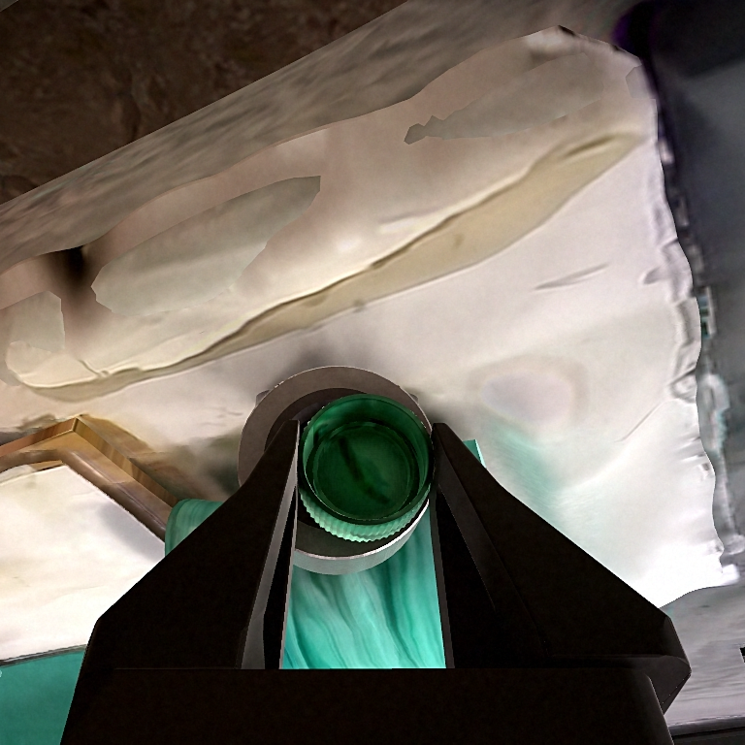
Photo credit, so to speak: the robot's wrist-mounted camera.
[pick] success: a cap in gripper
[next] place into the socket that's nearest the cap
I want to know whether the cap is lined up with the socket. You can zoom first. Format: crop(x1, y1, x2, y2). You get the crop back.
crop(130, 300, 510, 680)
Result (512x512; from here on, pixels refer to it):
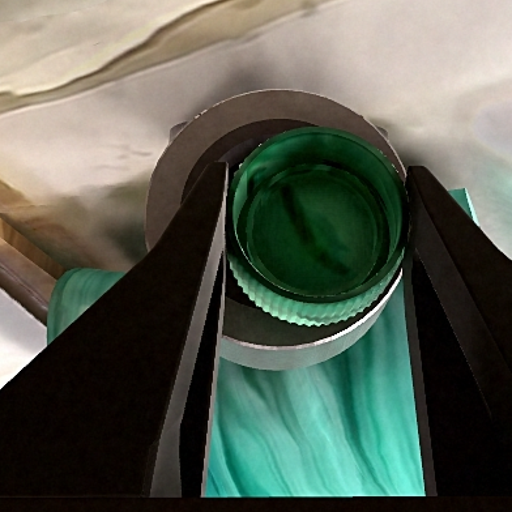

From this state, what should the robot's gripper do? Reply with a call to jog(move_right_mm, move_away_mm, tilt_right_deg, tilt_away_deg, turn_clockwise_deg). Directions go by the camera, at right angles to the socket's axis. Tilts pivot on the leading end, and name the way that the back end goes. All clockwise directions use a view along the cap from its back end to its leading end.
jog(-6.6, 8.9, 0, 0, 0)
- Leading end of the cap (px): (312, 239)
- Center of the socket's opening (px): (280, 210)
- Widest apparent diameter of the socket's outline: 167 px
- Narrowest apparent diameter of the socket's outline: 159 px
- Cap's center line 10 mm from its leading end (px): (315, 223)
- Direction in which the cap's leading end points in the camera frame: [-0.07, 0.41, 0.91]
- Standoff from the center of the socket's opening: 13.4 mm
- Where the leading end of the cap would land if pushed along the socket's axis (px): (309, 258)
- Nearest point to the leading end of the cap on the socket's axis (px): (281, 189)
